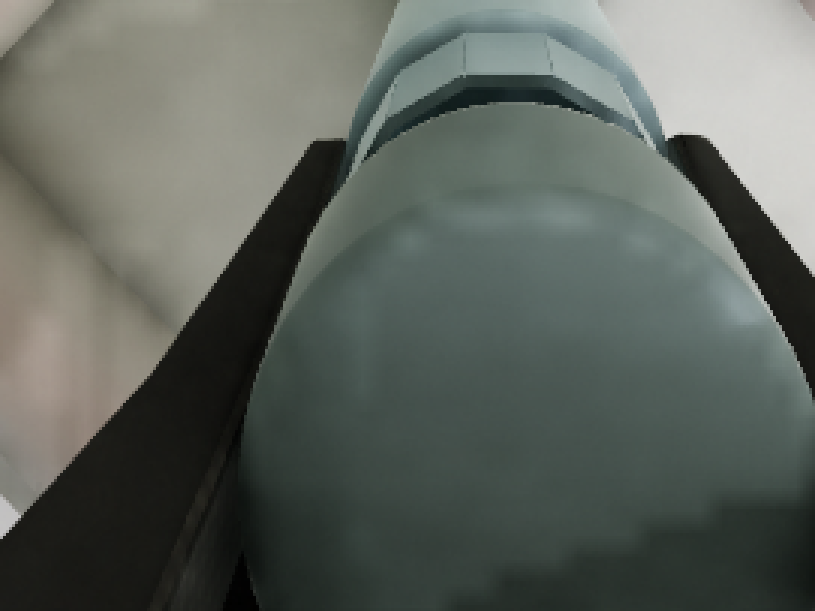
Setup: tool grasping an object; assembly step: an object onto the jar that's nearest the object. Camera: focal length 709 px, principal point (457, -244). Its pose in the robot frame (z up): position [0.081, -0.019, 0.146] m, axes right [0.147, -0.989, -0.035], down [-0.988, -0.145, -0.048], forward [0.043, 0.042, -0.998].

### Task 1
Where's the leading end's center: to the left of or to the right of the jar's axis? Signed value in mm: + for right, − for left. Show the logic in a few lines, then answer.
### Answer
Leading end at (518, 331), jar at (510, 250)
Gap along the axis ≈ 7.7 mm
Pushed straight on, it lands at (514, 273)
Its miss has a component of 2.7 px right
Scale that way ≈ 9.77 px/mm
Offset = 2.7 / 9.77 = 0.3 mm
Final answer: 0.3
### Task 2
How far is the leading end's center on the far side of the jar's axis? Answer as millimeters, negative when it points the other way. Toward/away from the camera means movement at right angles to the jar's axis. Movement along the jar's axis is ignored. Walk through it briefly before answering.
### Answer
Leading end at (518, 331), jar at (510, 250)
Gap along the axis ≈ 7.7 mm
Pushed straight on, it lands at (514, 273)
Its miss has a component of 24.0 px to the far side
Scale that way ≈ 10.12 px/mm
Offset = 24.0 / 10.12 = 2.4 mm
Final answer: 2.4
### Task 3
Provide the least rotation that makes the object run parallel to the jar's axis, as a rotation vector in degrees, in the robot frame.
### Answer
[-1, 0, 0]
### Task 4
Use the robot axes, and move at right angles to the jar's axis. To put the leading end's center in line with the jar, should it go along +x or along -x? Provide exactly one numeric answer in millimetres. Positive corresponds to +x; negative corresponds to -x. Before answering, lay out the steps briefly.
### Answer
Move right ≈ -0.3 mm, along [0.21, -0.98, 0.00]
Move to the far side ≈ -2.4 mm, along [-0.98, -0.21, 0.00]
x: -0.3 × 0.21 + -2.4 × -0.98 = 2.3 mm
Final answer: 2.3
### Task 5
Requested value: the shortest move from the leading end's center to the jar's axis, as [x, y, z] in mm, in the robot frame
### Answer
[2.3, 0.8, 0.0]
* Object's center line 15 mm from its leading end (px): (531, 493)
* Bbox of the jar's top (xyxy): [338, 73, 684, 431]
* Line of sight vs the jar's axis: 32 deg
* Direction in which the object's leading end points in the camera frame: [0.03, 0.05, 1.00]
